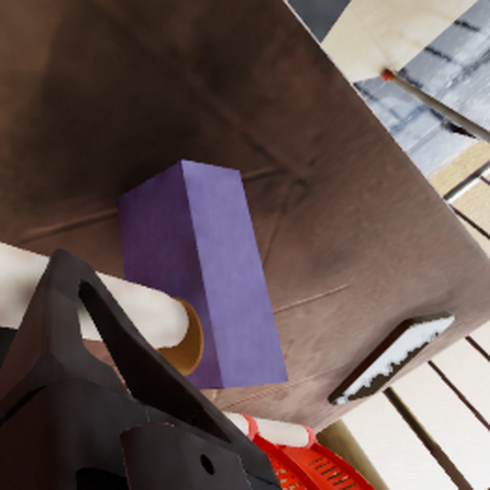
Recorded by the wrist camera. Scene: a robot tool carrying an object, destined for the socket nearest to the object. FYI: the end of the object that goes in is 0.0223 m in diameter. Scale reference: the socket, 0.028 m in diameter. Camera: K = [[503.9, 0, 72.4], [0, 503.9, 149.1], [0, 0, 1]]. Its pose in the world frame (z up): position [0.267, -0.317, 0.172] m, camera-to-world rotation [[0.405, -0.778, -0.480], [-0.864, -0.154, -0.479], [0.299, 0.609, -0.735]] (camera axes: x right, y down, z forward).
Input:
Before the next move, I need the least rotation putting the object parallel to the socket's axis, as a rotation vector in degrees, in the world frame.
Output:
[-3, 0, 17]
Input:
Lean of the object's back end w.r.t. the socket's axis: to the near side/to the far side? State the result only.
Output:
Near side
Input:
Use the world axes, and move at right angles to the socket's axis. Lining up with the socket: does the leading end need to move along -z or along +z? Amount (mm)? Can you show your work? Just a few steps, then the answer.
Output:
Move toward the bottom of the picture ≈ 5.1 mm, along [-0.56, 0.00, 0.83]
Move to the far side ≈ 1.0 mm, along [-0.83, 0.00, -0.56]
z: 5.1 × 0.83 + 1.0 × -0.56 = 3.7 mm
Answer: 3.7 mm +z
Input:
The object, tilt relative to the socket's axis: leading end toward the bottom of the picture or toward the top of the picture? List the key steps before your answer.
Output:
Leading end at (169, 322)
50 mm back along its center line: (88, 304)
If it were straight, that would be at (63, 324)
The difference has a component of 18.2 px toward the top of the picture
At about 2.94 px/mm, that's 18.2 / 2.94 = 6.2 mm
Its back end leans asin(6.2 / 50) = 7° that way, so its leading end points toward the bottom of the picture
Answer: Down
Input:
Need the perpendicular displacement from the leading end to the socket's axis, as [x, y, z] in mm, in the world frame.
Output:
[-3.7, 0.0, 3.7]
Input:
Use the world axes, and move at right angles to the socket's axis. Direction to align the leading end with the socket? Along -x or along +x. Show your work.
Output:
Move toward the bottom of the picture ≈ 5.1 mm, along [-0.56, 0.00, 0.83]
Move to the far side ≈ 1.0 mm, along [-0.83, 0.00, -0.56]
x: 5.1 × -0.56 + 1.0 × -0.83 = -3.7 mm
Answer: -x
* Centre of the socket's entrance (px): (176, 335)
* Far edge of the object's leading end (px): (150, 322)
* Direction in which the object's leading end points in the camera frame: [0.69, 0.35, 0.64]
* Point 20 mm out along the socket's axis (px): (138, 336)
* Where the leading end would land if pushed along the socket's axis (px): (177, 322)
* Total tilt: 18°
